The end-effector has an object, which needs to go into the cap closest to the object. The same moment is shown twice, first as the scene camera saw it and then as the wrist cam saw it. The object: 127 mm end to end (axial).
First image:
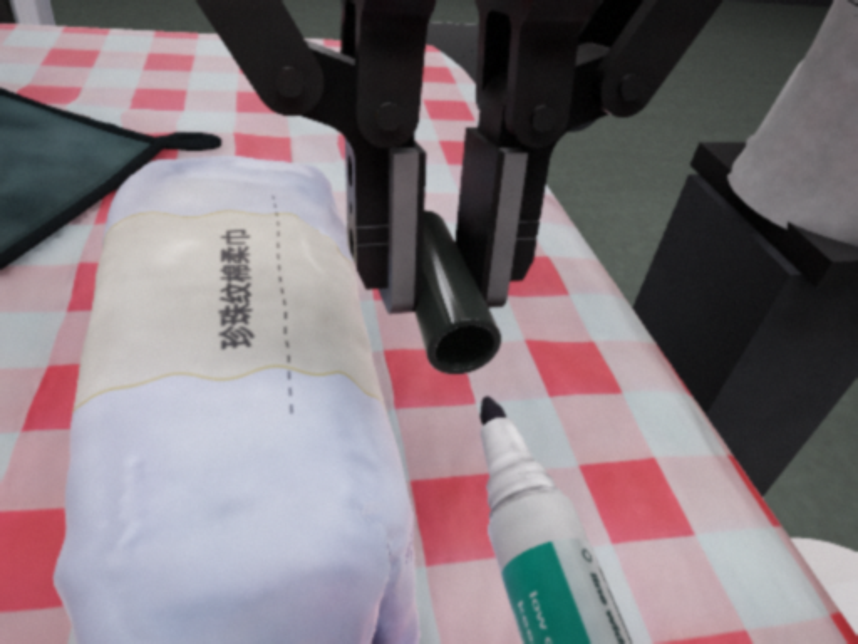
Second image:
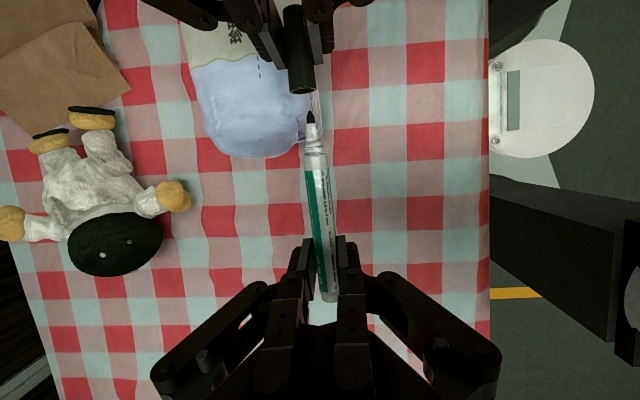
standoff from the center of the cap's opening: 11.0 mm
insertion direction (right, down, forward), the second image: [-0.11, -0.98, -0.17]
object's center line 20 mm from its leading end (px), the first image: (517, 483)
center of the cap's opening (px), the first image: (464, 348)
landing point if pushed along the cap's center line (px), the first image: (471, 360)

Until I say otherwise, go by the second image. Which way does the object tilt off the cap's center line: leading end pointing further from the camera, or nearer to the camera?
nearer

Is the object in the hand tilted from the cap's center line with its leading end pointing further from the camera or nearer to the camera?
nearer
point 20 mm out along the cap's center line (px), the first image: (493, 421)

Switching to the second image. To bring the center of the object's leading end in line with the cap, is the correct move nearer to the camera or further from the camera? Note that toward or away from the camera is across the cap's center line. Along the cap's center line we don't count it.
nearer

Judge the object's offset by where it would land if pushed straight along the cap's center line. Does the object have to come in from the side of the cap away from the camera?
Yes
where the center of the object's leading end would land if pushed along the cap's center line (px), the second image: (307, 91)
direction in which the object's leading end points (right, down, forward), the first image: [-0.23, -0.69, 0.68]
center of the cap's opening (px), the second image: (303, 91)
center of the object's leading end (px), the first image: (486, 398)
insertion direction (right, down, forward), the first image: [-0.23, -0.67, 0.71]
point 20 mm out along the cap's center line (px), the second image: (307, 125)
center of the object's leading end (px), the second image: (309, 110)
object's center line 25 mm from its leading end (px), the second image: (314, 152)
